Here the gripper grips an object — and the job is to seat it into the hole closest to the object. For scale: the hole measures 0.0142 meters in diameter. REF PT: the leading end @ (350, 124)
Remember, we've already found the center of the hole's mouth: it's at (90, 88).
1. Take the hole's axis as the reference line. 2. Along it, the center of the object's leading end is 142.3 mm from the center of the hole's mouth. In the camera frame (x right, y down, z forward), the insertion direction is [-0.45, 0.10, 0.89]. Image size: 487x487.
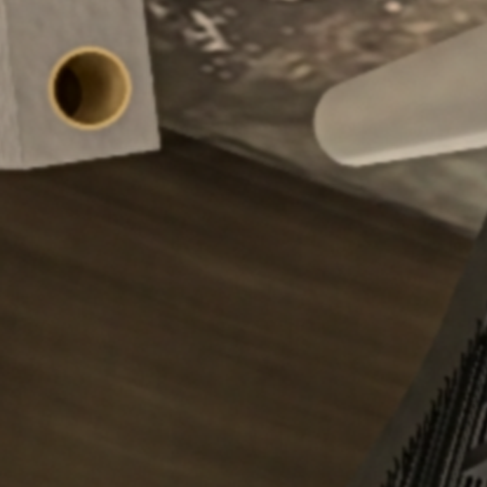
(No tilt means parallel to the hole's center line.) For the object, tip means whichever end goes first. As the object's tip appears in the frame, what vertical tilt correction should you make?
Tip tilted up
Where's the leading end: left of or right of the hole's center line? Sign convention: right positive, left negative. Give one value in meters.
-0.001
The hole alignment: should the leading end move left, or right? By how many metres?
Right, 0.001 m
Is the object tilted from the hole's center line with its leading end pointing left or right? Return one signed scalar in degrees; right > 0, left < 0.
-1
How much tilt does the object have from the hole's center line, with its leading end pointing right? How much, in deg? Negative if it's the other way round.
-1
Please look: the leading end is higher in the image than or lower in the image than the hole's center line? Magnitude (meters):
Lower, 0.009 m
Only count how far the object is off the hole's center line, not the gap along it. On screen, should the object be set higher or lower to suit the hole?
higher
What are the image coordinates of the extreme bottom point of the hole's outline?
(89, 124)
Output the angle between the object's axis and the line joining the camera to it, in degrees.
23 degrees
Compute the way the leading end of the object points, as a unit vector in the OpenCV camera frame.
[-0.46, 0.19, 0.87]
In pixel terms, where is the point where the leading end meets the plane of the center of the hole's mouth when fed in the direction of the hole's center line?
(83, 136)
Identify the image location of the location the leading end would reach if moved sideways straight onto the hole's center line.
(359, 49)
